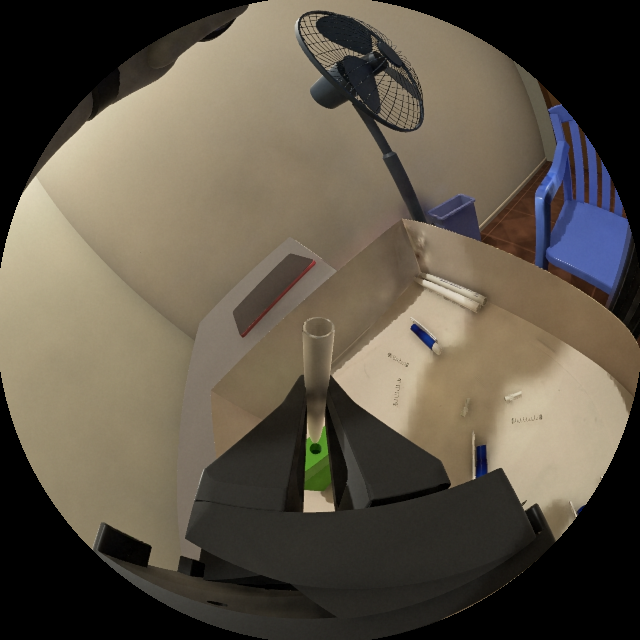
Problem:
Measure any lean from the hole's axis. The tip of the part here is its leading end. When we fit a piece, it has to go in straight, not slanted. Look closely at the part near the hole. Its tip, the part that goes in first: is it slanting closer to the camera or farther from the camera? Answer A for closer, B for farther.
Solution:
B
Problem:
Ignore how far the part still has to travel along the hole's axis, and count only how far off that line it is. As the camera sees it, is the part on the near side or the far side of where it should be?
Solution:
the near side
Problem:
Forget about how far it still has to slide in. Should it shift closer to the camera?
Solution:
No
